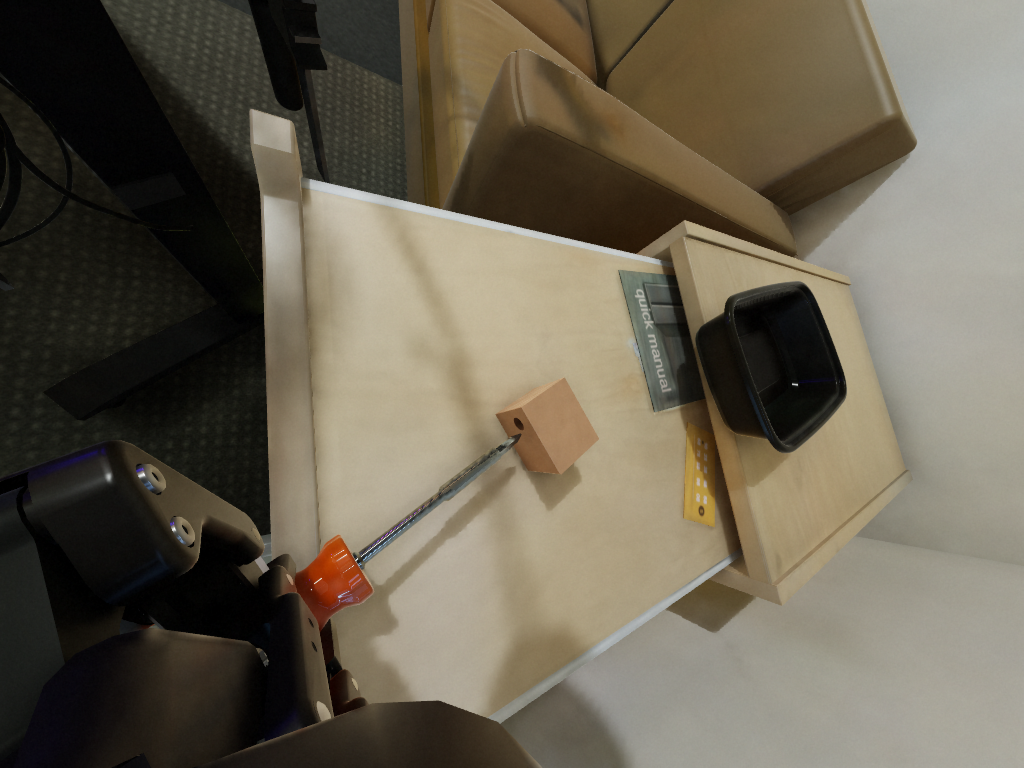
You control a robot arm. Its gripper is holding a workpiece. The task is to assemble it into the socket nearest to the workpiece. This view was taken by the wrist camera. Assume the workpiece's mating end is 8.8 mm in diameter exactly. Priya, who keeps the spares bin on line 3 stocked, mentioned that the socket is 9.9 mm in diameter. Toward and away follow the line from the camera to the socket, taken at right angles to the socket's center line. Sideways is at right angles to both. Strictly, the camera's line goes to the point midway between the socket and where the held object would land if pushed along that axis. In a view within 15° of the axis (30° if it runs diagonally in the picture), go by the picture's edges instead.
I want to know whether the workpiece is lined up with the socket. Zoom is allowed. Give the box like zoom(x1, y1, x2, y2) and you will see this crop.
zoom(460, 380, 560, 480)
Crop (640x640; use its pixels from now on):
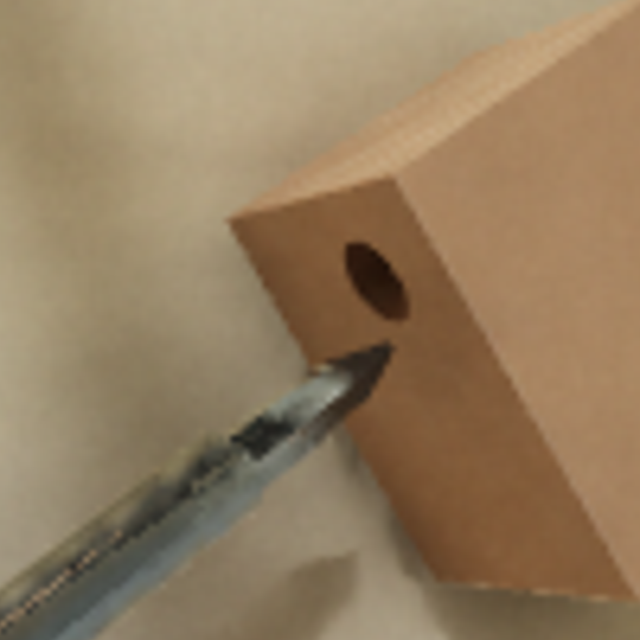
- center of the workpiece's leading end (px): (389, 347)
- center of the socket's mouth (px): (375, 282)
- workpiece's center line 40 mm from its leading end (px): (85, 584)
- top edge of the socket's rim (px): (347, 243)
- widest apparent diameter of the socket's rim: 96 px
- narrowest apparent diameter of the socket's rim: 42 px
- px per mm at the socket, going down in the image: 9.7
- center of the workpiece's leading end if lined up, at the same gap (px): (344, 304)
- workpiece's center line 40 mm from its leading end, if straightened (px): (69, 587)
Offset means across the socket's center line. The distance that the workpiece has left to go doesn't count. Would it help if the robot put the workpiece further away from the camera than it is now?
Yes
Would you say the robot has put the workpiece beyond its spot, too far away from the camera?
No
